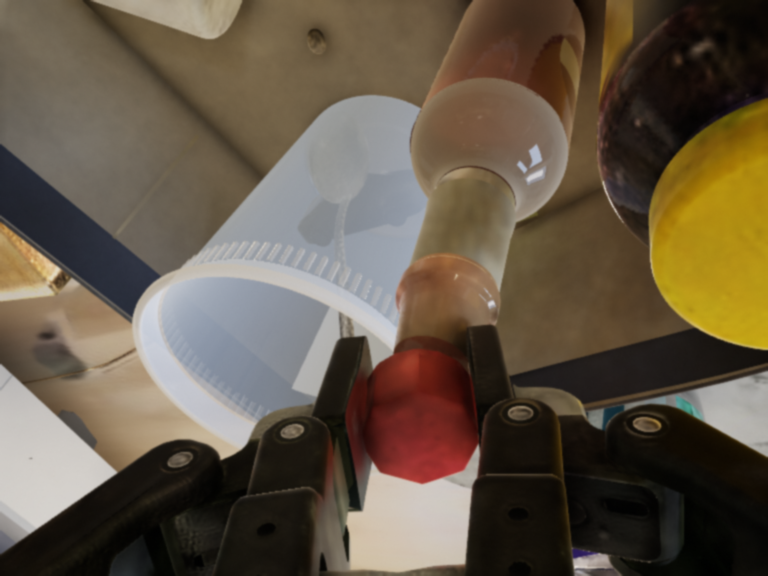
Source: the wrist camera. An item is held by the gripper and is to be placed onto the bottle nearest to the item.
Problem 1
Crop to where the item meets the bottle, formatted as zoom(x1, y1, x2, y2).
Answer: zoom(330, 300, 540, 510)
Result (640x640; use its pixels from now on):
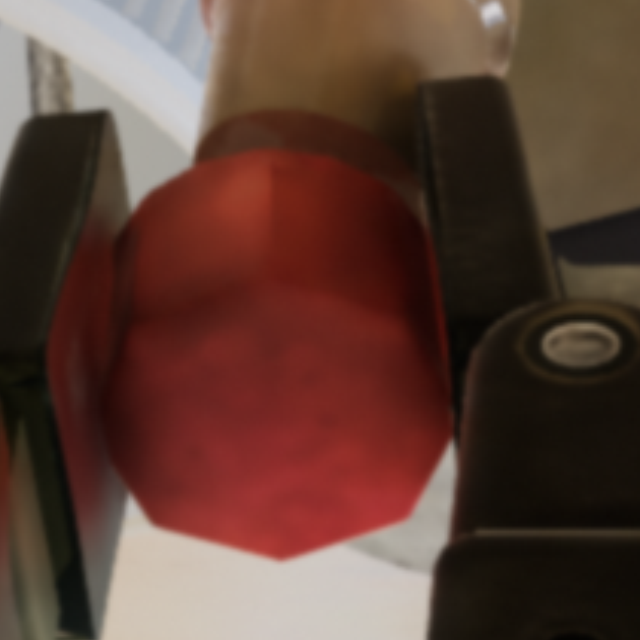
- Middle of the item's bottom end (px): x=273, y=288
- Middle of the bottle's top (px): x=307, y=191
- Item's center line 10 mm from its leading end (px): x=273, y=381
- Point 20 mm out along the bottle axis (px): x=247, y=411
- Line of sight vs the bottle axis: 52°
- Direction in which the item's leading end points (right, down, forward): [0.04, -0.50, 0.86]
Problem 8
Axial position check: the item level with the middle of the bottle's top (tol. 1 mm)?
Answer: No
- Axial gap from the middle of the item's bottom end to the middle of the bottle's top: 10 mm
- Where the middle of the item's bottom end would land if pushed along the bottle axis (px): x=301, y=187
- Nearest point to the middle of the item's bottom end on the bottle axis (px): x=280, y=292
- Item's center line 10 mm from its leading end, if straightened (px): x=241, y=402
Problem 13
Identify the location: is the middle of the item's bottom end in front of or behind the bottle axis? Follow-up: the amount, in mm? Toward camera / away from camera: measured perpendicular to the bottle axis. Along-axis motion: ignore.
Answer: 0 mm
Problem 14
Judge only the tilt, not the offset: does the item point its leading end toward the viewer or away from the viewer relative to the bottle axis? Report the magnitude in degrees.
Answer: Away, 16°
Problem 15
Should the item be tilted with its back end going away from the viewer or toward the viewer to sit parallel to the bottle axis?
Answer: Away
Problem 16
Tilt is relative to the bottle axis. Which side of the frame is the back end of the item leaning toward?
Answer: Right
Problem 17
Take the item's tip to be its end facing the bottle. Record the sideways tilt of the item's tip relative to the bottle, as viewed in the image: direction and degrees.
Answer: Left, 10°
